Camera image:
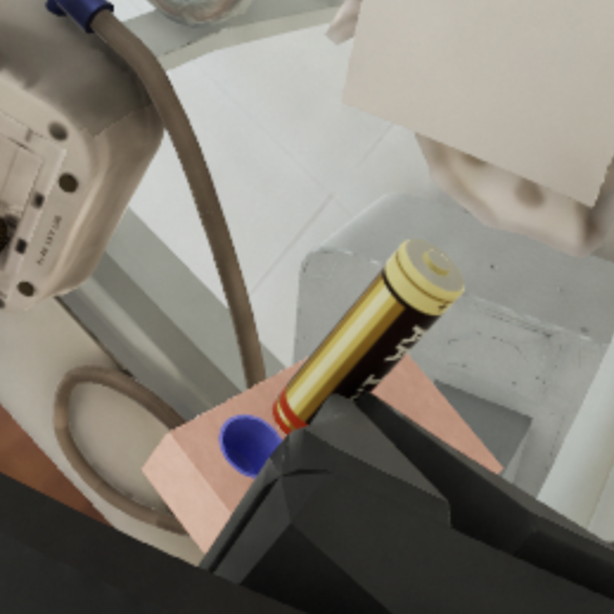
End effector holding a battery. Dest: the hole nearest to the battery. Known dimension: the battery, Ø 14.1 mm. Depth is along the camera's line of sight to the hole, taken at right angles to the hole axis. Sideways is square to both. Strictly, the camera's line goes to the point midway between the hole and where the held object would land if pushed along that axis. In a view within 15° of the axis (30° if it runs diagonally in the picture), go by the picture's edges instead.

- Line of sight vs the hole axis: 39°
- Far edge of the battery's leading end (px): (313, 405)
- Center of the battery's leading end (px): (299, 420)
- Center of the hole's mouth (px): (252, 446)
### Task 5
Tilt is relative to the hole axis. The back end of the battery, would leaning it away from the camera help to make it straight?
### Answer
No
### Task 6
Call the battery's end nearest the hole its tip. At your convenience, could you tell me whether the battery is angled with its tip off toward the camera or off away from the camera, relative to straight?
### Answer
Toward
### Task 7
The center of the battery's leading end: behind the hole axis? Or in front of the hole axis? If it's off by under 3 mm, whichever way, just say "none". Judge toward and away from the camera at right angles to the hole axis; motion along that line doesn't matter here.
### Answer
In front
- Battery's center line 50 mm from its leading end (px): (439, 260)
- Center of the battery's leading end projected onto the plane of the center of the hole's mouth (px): (255, 467)
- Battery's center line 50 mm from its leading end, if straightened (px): (432, 277)
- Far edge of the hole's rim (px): (269, 428)
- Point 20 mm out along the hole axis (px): (291, 403)
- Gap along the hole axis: 22 mm
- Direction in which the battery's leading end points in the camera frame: [-0.53, 0.65, 0.55]
